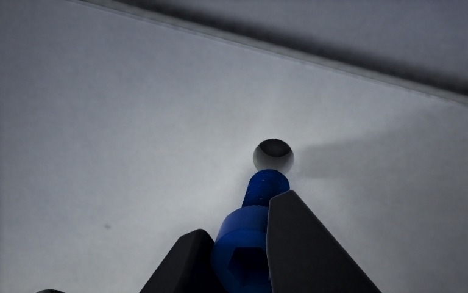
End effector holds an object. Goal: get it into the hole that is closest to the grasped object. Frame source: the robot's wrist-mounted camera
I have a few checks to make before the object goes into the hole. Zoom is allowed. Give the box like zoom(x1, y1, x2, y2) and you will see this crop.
zoom(180, 123, 350, 293)
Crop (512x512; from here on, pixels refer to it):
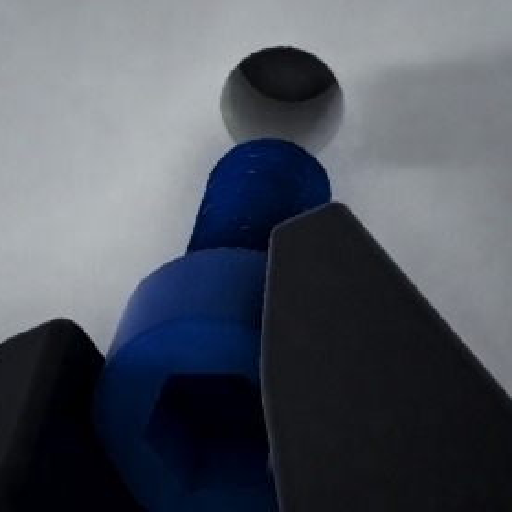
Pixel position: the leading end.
[270, 191]
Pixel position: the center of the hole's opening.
[282, 106]
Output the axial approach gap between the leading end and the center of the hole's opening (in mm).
12.6
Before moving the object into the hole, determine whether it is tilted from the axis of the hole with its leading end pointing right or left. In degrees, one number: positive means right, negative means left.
+2
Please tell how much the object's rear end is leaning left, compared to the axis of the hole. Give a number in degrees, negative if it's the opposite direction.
+2
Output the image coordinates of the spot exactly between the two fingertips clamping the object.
[202, 348]
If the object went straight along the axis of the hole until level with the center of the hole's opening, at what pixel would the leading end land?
[280, 127]
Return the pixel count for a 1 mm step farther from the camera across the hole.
12.8
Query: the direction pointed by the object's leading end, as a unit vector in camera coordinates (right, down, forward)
[0.16, -0.36, 0.92]
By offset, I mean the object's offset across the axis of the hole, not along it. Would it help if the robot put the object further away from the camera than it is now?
No
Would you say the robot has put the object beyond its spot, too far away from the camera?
Yes
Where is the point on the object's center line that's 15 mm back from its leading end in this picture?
[245, 302]
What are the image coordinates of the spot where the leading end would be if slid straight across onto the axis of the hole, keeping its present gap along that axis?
[272, 168]
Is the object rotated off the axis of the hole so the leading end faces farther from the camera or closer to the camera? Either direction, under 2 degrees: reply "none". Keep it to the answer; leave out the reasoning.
closer
